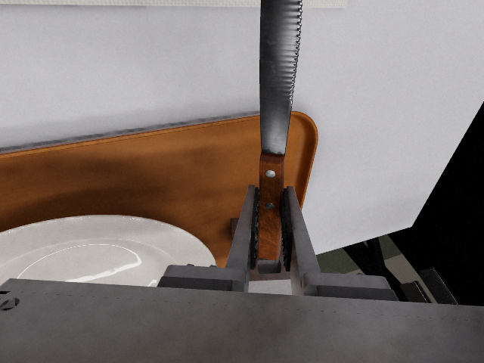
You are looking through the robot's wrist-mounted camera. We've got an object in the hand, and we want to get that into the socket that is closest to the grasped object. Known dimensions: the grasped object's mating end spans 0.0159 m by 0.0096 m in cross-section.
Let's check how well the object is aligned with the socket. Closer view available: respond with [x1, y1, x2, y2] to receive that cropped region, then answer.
[200, 180, 300, 280]
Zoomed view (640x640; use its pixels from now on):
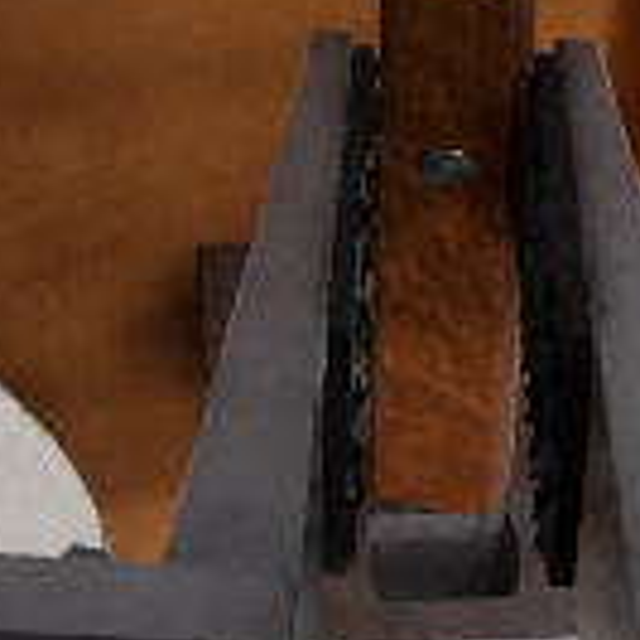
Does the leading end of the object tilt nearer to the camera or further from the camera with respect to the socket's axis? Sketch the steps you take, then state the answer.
If it were straight, the object would be seen about 39° from end-on
It's seen about 33° from end-on
Its back end leans 39 - 33 = 6° nearer to the camera, so its leading end points further from the camera
Final answer: further
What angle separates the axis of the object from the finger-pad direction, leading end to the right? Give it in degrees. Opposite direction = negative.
1
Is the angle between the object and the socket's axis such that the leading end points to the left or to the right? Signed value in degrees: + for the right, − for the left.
3
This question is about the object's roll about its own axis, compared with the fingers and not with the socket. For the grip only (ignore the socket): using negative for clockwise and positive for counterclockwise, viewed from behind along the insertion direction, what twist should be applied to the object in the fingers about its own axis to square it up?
9°
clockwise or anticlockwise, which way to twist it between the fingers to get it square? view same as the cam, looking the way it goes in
anticlockwise
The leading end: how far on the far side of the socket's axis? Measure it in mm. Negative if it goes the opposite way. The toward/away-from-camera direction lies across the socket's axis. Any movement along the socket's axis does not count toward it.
-0.5
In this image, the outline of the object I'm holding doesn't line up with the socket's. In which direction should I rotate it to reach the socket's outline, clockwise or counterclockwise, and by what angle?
Counterclockwise, 17°.
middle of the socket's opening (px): [445, 555]
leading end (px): [442, 479]
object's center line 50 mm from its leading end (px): [452, 204]
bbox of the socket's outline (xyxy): [366, 510, 519, 602]
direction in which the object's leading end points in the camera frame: [0.04, 0.72, 0.69]
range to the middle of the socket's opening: 25.3 cm
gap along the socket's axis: 15.0 mm
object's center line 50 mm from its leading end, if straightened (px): [480, 169]
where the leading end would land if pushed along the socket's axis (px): [432, 557]
